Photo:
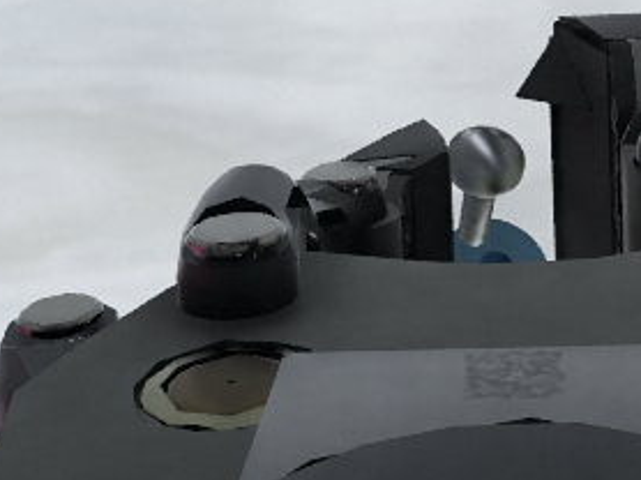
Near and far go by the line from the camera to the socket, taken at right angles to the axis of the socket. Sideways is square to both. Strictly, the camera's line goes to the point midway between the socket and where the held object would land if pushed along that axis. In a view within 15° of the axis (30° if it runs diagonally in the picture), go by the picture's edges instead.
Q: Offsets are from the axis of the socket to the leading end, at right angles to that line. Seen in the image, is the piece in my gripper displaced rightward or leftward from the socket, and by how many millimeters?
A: Leftward, 6.3 mm

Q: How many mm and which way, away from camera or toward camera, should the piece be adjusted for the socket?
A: 7.2 mm away from the camera.

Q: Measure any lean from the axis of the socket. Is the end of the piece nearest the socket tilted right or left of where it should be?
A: right
